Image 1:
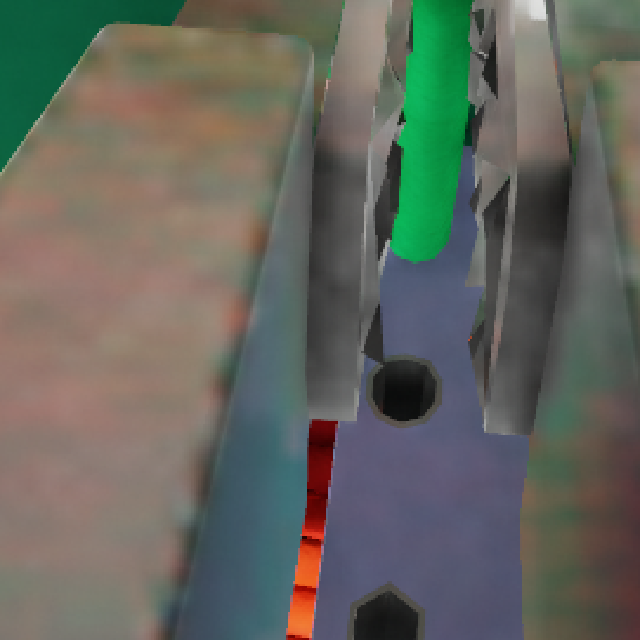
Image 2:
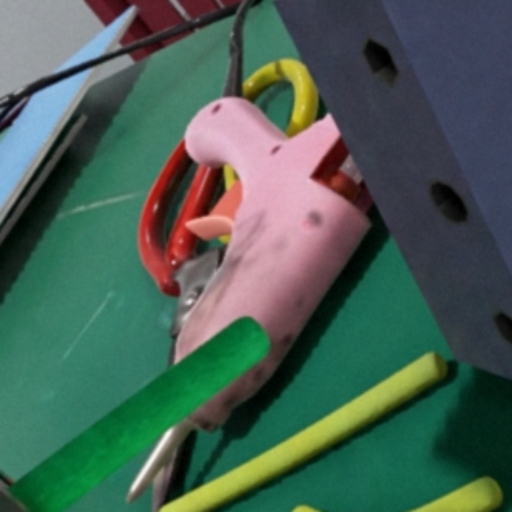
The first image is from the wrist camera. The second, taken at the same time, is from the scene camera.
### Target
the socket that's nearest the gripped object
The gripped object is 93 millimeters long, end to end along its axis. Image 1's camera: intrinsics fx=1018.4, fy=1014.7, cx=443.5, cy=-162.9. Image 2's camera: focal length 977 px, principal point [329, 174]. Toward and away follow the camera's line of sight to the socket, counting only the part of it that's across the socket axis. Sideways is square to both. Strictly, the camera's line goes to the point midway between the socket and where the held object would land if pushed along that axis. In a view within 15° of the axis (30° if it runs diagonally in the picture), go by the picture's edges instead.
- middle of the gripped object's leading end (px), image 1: [416, 239]
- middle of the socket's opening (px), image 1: [404, 389]
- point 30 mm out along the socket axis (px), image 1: [417, 244]
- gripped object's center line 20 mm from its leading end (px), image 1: [426, 104]
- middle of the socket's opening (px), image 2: [448, 202]
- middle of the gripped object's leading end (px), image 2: [260, 329]
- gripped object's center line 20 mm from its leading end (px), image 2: [136, 424]
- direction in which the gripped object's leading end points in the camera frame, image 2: [0.75, -0.53, 0.41]
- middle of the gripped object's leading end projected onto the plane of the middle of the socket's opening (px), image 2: [443, 190]
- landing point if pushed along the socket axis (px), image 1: [401, 408]
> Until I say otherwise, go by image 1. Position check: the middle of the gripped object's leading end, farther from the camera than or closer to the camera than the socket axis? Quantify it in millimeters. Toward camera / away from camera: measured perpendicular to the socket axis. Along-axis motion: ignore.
2.2 mm closer
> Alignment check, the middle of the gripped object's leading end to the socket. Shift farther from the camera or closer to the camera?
farther
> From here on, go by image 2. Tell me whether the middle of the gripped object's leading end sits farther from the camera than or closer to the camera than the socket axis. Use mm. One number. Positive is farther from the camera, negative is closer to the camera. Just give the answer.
-1.1
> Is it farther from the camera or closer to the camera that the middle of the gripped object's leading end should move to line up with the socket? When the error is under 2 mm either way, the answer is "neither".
neither
